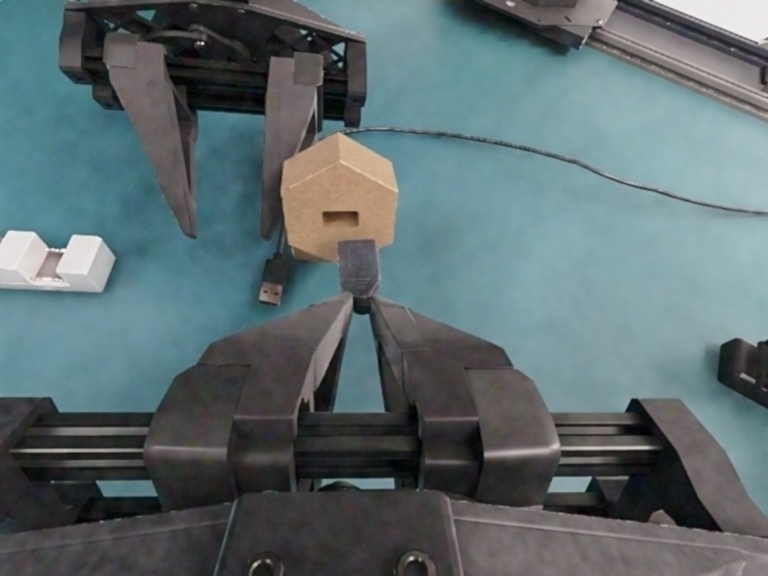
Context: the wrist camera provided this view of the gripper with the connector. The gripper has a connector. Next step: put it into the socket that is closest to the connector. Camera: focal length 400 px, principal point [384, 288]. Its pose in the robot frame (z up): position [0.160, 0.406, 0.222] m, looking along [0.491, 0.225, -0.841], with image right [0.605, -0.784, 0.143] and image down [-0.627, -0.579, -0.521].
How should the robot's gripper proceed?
Swing the connector's rear end 9 degrees to the near side, pivoting on its leading end. Move the connector 7 mm left and 3 mm to the far side. Then slide it straight in.

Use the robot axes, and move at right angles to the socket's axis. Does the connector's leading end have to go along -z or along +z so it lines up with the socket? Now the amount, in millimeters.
4 mm -z

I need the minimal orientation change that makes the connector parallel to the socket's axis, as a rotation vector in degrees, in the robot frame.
[-6, 7, -1]

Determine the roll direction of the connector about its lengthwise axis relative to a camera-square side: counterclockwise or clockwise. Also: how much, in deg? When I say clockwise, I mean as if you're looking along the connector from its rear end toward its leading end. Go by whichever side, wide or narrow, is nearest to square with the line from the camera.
3 degrees clockwise

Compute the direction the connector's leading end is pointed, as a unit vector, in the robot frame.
[0.73, 0.68, -0.05]
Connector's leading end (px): [356, 245]
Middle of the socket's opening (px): [340, 219]
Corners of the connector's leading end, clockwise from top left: [337, 239], [376, 238], [375, 251], [337, 252]
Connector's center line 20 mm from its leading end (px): [359, 281]
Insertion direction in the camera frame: [-0.11, -0.72, 0.68]
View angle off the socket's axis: 37 degrees
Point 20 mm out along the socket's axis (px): [342, 245]
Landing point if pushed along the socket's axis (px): [353, 213]
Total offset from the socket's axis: 7 mm
